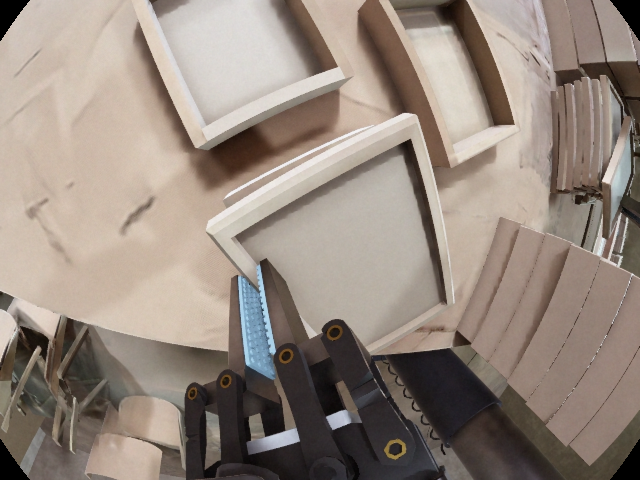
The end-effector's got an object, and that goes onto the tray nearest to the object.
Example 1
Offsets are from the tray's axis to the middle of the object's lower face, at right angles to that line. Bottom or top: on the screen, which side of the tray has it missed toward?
top
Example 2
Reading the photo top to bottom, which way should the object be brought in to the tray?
Toward the bottom
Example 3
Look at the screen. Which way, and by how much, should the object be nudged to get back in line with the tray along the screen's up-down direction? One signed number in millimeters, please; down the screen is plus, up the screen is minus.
+1.8 mm
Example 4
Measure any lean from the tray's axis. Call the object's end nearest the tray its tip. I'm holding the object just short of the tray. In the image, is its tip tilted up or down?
Up
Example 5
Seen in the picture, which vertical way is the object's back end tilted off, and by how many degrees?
Down, 12°
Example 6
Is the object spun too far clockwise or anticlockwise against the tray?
anticlockwise
